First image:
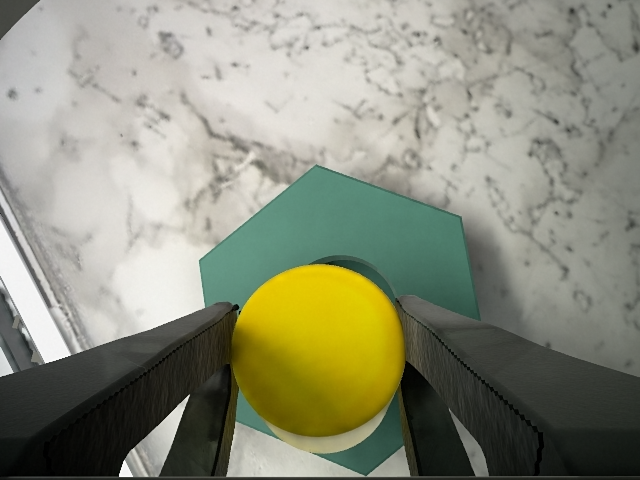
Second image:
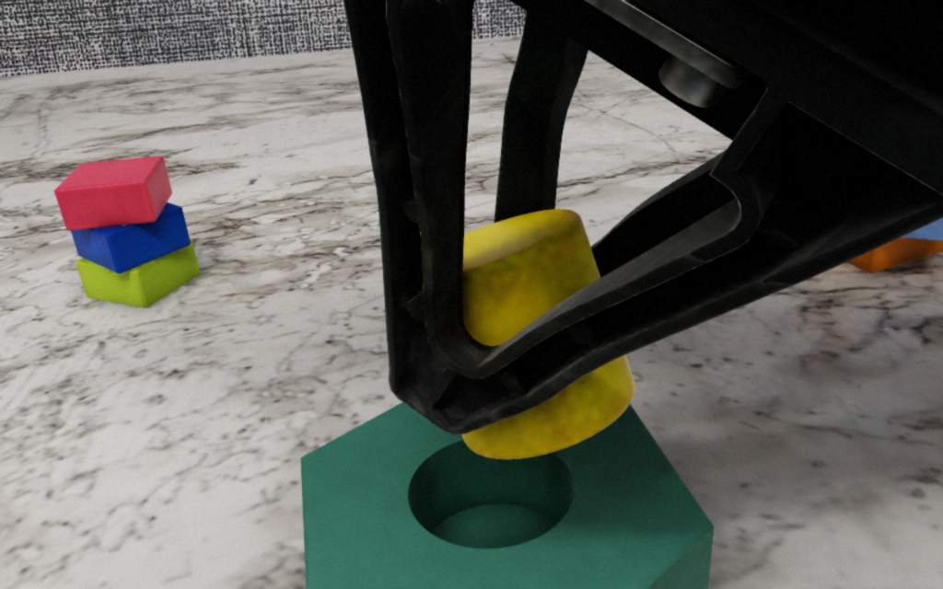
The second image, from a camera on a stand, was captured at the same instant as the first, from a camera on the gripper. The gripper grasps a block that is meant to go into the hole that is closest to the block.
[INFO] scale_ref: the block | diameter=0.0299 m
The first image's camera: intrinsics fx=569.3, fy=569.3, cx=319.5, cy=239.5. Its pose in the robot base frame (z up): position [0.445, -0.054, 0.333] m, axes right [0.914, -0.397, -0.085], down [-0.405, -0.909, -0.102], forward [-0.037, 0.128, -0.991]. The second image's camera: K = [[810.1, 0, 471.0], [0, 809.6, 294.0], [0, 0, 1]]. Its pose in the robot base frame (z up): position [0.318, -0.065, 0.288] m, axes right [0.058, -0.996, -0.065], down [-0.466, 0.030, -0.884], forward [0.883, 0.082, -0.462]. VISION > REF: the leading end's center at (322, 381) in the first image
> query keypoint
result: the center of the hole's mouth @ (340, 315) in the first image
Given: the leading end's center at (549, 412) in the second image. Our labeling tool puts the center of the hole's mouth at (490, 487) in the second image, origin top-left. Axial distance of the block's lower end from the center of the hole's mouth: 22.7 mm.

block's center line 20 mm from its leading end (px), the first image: (320, 358)
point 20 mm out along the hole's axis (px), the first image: (335, 318)
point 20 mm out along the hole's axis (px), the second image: (484, 400)
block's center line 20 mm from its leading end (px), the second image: (510, 304)
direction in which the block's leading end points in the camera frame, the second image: [0.34, 0.91, 0.25]
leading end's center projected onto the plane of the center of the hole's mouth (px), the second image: (551, 515)
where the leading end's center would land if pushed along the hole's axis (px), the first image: (330, 368)
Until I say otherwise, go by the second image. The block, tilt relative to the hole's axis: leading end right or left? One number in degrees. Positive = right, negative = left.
+16
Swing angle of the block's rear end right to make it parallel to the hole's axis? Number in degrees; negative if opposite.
+16
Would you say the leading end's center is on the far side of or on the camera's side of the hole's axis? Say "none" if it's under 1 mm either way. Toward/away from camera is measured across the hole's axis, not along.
camera's side
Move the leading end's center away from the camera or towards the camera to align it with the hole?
away
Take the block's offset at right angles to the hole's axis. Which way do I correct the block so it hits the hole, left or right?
left
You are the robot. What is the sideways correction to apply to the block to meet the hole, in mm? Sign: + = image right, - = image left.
-11 mm
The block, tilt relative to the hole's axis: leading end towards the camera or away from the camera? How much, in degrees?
11° towards
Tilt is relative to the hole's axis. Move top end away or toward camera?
toward
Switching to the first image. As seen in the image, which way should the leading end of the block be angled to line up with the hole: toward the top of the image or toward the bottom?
top
